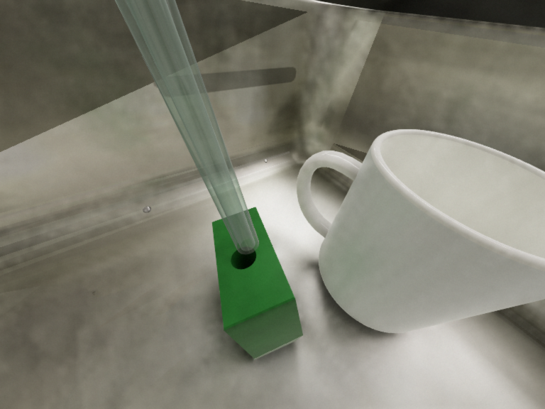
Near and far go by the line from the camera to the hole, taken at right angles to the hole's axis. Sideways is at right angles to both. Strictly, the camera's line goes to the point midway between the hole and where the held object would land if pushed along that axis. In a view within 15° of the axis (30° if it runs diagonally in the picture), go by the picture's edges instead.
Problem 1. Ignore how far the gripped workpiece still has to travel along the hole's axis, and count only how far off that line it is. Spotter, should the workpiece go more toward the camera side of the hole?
Yes
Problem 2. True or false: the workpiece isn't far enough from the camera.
False
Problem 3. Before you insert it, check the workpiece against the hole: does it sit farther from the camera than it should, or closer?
Farther
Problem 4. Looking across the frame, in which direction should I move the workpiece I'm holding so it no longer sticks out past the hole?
To the left.
